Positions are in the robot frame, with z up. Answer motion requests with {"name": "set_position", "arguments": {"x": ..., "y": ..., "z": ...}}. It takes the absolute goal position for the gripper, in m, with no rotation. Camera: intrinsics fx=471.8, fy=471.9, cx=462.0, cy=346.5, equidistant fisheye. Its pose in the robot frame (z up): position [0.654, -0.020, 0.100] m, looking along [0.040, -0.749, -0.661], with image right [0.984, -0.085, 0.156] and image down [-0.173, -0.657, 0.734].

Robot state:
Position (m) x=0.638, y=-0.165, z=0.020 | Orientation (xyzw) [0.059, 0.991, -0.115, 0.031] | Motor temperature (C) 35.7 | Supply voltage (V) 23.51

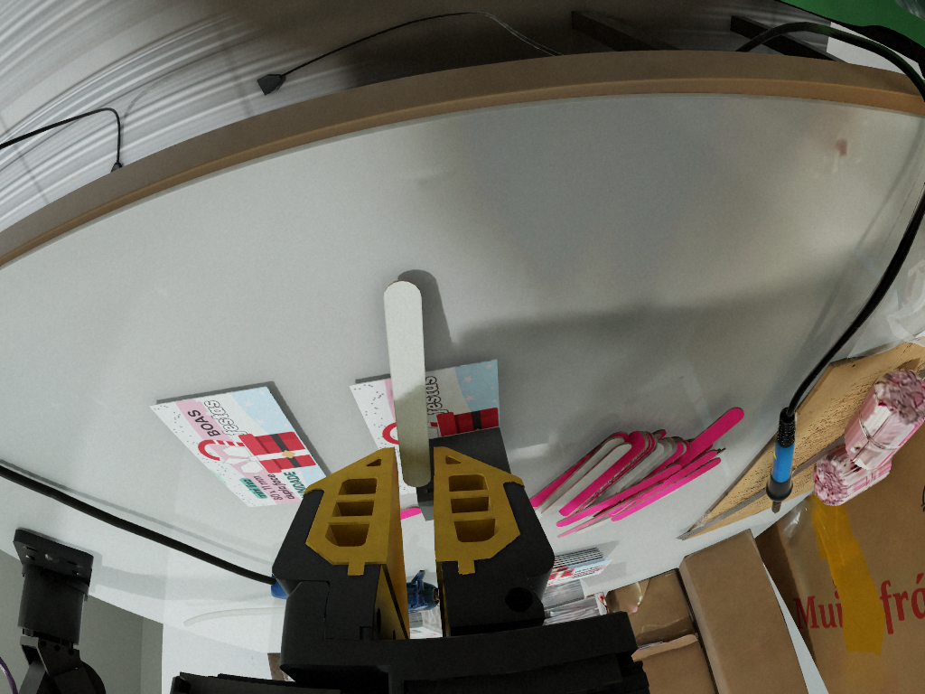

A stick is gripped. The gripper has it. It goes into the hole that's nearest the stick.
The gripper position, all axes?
x=0.638, y=-0.165, z=0.020

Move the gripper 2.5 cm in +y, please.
{"name": "set_position", "arguments": {"x": 0.638, "y": -0.140, "z": 0.020}}

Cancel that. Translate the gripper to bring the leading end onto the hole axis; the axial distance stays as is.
{"name": "set_position", "arguments": {"x": 0.646, "y": -0.165, "z": 0.020}}
